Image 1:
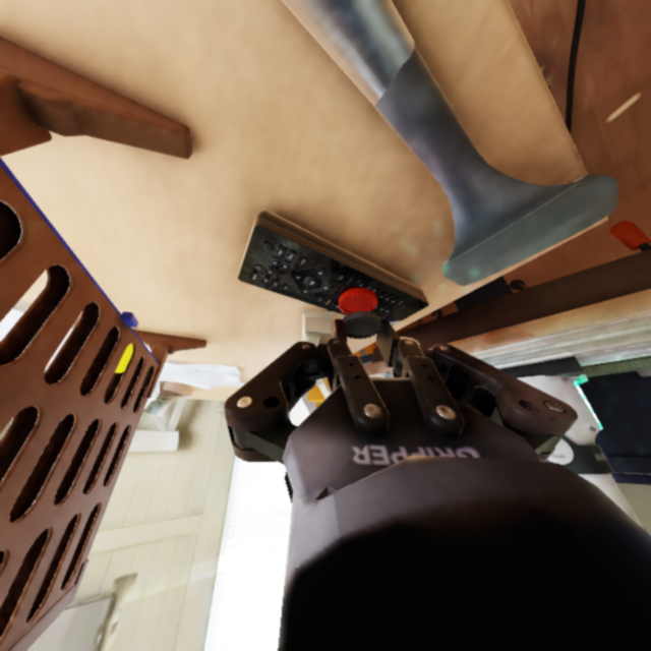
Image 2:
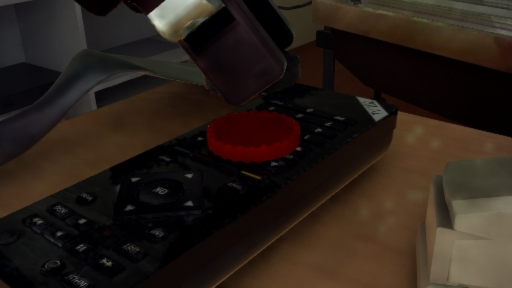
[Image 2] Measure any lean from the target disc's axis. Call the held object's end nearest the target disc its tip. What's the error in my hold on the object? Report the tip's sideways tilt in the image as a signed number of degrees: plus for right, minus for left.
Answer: 4°

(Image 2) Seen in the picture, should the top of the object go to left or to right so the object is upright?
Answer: right

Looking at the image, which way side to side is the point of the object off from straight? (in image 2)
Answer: Right
